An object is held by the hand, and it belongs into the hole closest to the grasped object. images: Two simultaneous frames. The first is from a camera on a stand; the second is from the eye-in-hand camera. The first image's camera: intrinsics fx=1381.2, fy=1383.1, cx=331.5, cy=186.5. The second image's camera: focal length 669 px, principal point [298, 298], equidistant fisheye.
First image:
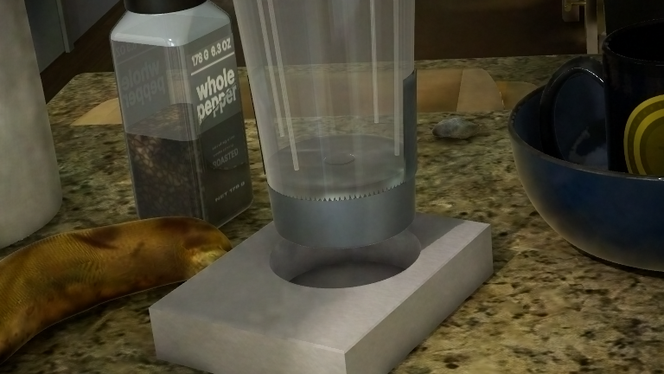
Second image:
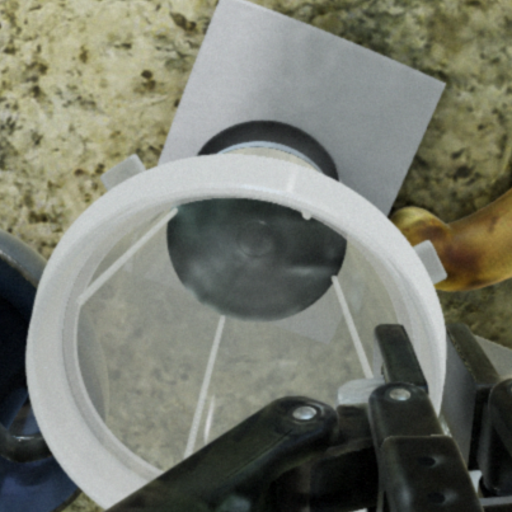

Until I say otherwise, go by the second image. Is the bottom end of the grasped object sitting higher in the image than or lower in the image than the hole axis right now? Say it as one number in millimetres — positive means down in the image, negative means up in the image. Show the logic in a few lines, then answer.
Leading end at [259, 218], hole at [262, 201]
Gap along the axis ≈ 15.8 mm
Pushed straight in, it lands at [260, 210]
Its miss has a component of 9.7 px down in the image
Scale that way ≈ 2.07 px/mm
Offset = 9.7 / 2.07 = 4.7 mm
Answer: 4.7
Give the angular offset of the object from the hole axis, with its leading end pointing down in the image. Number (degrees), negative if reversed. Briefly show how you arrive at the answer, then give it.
Leading end at [259, 218]
50 mm back along its center line: [254, 252]
If it were straight, that would be at [254, 250]
The difference has a component of 1.9 px down in the image
At about 2.53 px/mm, that's 1.9 / 2.53 = 0.8 mm
Its back end leans asin(0.8 / 50) = 1° that way, so its leading end points up in the image
Answer: -1
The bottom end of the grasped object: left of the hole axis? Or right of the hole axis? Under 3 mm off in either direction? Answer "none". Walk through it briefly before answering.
Leading end at [259, 218], hole at [262, 201]
Gap along the axis ≈ 15.8 mm
Pushed straight in, it lands at [260, 210]
Its miss has a component of 1.7 px left
Scale that way ≈ 2.12 px/mm
Offset = 1.7 / 2.12 = 0.8 mm
Answer: none
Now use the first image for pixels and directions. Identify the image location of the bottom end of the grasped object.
[345, 220]
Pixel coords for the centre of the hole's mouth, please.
[344, 252]
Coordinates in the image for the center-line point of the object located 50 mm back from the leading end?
[336, 125]
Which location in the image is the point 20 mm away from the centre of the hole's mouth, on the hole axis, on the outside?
[341, 216]
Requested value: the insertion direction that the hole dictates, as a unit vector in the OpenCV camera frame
[0.10, 0.92, 0.39]
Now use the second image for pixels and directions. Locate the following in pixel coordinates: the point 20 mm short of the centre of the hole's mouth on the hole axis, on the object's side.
[261, 210]
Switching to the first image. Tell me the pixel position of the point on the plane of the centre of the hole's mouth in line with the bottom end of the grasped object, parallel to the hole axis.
[348, 248]
